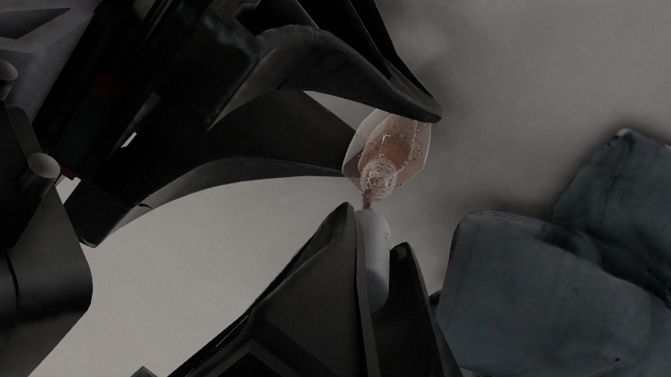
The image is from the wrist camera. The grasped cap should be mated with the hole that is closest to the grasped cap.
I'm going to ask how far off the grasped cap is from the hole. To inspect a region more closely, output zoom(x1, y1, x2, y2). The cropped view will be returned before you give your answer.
zoom(310, 160, 420, 270)
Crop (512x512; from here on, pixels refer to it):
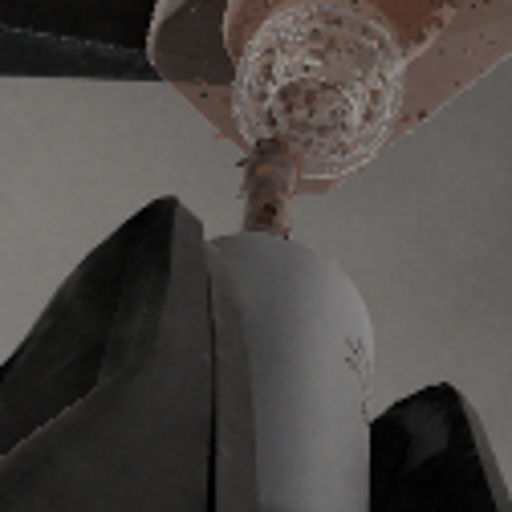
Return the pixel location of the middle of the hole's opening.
(310, 118)
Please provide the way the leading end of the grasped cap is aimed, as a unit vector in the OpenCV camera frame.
[0.10, -0.44, 0.89]
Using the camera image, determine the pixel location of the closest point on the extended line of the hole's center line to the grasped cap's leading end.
(304, 140)
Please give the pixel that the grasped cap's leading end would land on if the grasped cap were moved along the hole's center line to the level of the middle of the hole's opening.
(282, 131)
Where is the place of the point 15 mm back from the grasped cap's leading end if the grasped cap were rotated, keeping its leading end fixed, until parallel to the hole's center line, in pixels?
(238, 278)
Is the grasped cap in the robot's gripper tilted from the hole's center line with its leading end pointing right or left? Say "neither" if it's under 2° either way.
left
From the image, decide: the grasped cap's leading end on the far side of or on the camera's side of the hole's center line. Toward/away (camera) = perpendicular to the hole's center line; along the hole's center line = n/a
far side
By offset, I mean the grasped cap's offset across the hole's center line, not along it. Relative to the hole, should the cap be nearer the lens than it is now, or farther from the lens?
Nearer
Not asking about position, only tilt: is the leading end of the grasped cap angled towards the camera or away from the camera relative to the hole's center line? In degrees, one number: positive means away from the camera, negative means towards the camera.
9
